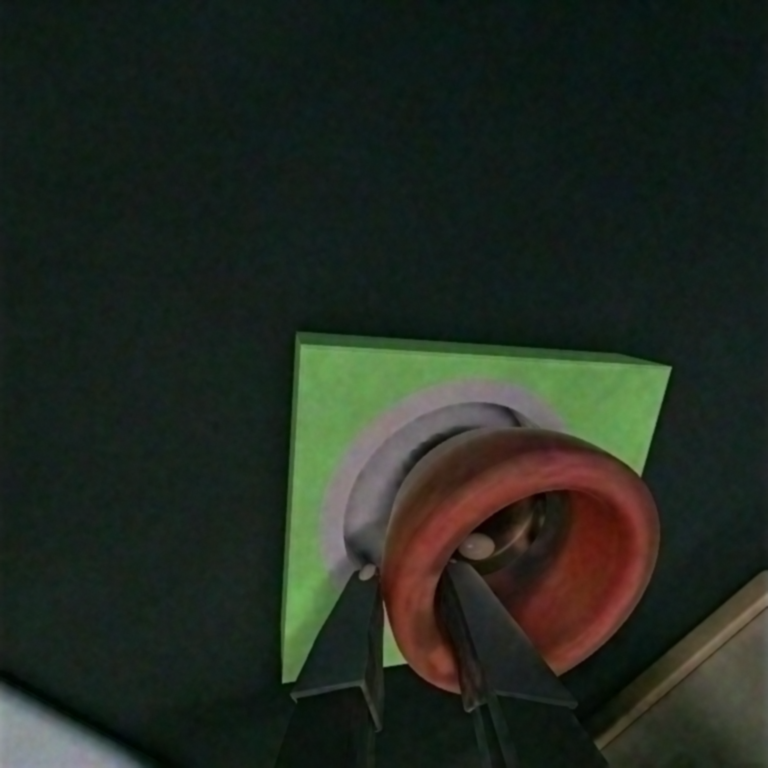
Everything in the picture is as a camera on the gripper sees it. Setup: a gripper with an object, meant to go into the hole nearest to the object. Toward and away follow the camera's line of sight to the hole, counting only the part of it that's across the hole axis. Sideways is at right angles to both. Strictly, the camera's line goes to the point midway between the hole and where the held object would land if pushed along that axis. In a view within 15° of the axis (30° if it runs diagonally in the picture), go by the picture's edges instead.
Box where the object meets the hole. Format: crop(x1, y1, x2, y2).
crop(310, 330, 710, 730)
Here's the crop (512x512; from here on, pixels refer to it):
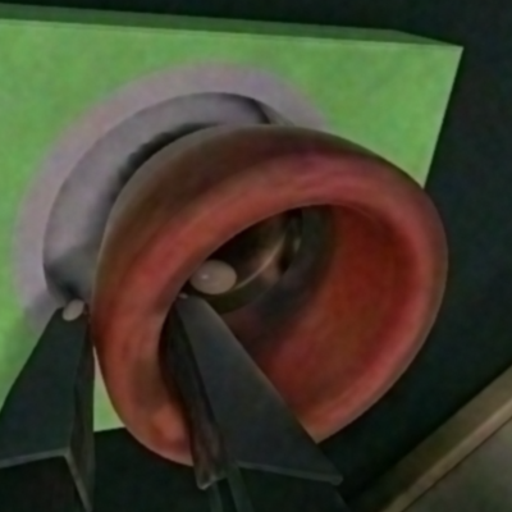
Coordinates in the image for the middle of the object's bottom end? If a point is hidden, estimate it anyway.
(212, 226)
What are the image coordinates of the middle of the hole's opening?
(192, 235)
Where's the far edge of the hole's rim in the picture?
(261, 319)
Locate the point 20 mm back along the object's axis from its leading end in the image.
(257, 285)
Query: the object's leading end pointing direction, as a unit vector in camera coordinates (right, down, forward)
[-0.25, -0.31, 0.92]
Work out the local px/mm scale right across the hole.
4.2
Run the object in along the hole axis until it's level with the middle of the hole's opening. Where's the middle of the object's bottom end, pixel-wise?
(207, 221)
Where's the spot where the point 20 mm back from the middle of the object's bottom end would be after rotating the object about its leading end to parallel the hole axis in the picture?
(258, 281)
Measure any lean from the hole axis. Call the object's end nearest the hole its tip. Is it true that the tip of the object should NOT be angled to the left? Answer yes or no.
no
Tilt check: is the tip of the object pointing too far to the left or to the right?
right
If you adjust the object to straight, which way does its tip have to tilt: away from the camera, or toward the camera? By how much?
Away from the camera, 2.0 degrees
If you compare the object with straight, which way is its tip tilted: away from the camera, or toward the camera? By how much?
Toward the camera, 2.0 degrees
